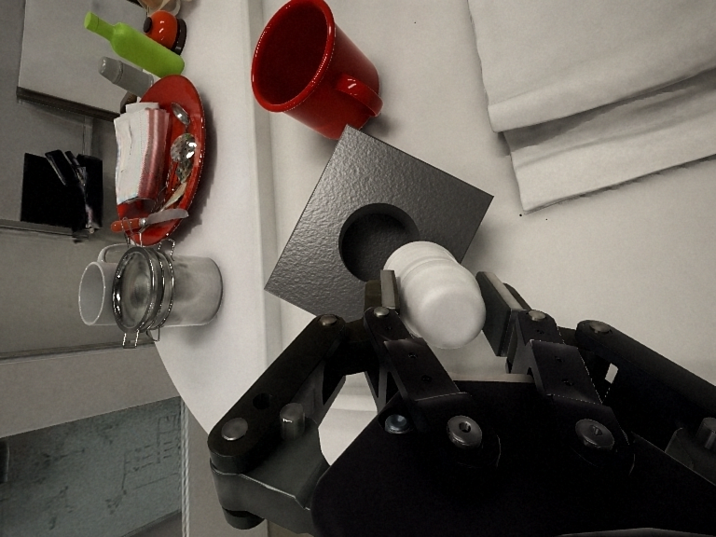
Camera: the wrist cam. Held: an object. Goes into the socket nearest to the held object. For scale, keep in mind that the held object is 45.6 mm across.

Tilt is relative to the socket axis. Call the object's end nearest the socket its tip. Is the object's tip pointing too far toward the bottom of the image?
No

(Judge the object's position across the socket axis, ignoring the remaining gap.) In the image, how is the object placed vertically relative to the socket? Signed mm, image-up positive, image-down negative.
-22 mm

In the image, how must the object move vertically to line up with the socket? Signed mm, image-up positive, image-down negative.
+22 mm

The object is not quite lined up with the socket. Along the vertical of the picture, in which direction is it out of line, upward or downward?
Downward

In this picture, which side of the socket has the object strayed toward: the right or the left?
It has strayed toward the right.

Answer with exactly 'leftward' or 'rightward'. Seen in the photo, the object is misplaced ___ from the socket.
rightward

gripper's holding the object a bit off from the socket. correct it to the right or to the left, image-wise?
to the left
